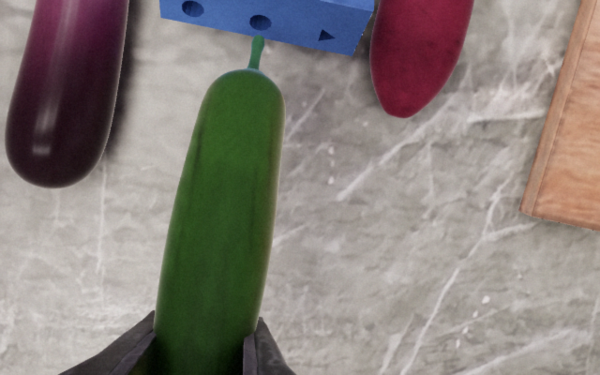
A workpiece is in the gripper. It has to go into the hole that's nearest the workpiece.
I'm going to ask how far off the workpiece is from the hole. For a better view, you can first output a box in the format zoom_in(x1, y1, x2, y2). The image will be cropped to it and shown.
zoom_in(170, 10, 320, 160)
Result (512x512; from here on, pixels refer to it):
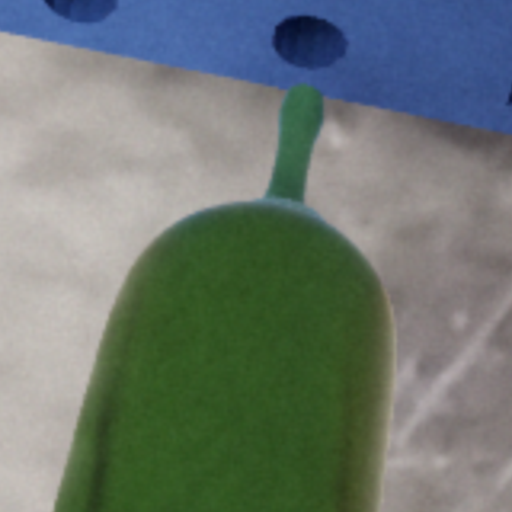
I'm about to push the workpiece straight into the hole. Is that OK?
Not yet. Tilt the workpiece's back end 15° away from the camera, pivoting on its leading end. Move the workpiece 4.9 mm away from the camera. Then slide it straight in.
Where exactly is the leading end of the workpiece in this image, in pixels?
(304, 100)
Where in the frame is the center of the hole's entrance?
(309, 43)
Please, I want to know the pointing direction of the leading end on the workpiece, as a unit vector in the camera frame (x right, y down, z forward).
[0.06, -0.78, 0.62]
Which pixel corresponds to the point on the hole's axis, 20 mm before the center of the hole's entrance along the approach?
(287, 187)
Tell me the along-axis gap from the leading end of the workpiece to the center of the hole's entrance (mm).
11.9
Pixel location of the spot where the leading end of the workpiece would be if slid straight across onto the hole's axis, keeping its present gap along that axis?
(296, 127)
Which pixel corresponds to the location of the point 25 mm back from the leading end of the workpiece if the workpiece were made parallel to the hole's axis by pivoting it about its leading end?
(275, 294)
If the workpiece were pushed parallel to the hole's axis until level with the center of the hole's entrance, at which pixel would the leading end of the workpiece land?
(317, 14)
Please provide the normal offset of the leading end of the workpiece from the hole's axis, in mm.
4.9
